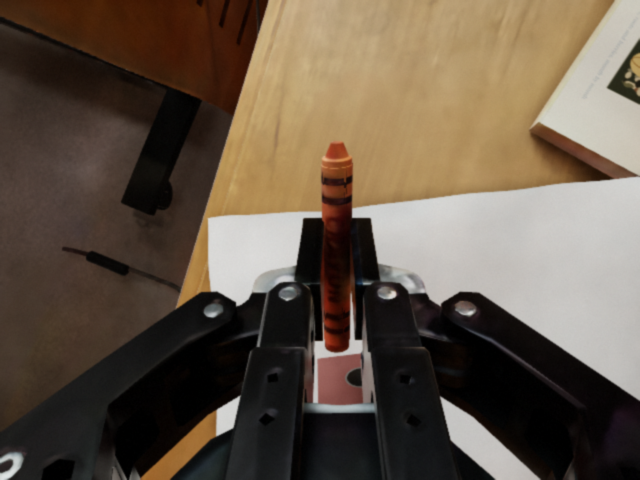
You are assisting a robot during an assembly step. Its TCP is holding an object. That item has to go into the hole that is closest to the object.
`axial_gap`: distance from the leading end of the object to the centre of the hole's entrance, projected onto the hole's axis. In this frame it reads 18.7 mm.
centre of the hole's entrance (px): x=362, y=376
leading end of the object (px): x=337, y=346
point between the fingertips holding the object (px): x=336, y=242
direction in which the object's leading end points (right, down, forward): [0.02, 0.89, 0.45]
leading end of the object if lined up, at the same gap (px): x=357, y=341
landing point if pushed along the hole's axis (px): x=342, y=382
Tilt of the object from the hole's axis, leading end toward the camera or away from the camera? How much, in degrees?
away, 1°
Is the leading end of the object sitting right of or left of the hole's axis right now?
left
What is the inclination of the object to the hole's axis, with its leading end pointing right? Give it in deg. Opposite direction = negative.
-7
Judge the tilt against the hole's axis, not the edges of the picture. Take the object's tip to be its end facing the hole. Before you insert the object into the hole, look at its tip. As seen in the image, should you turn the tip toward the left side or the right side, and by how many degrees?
The right side, 7 degrees
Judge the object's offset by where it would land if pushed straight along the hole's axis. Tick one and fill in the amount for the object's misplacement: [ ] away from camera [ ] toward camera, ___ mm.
Toward camera, 1.7 mm
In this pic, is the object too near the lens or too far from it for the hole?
Too near
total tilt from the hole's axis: 7°
